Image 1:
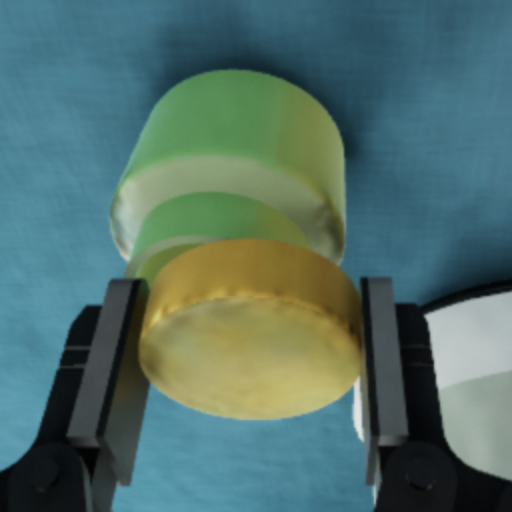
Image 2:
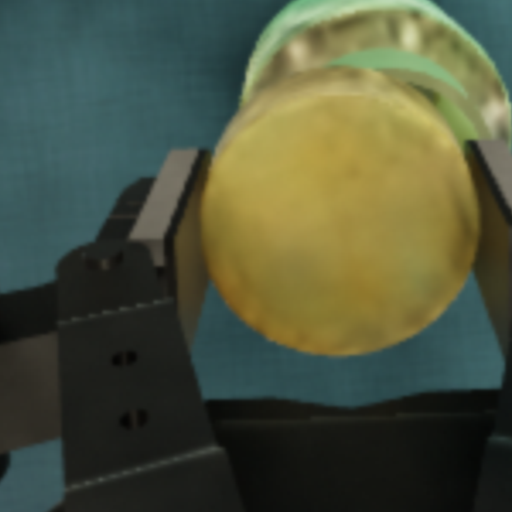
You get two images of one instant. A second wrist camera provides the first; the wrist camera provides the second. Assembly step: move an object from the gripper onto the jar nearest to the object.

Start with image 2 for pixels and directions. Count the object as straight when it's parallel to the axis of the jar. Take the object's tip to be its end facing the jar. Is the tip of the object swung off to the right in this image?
Yes.
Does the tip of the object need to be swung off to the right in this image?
No.
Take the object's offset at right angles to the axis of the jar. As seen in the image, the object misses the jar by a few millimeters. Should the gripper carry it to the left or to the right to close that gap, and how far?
To the right, 9 mm
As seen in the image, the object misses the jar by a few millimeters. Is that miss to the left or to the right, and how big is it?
To the left, 9 mm
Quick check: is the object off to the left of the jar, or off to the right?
It's off to the left.
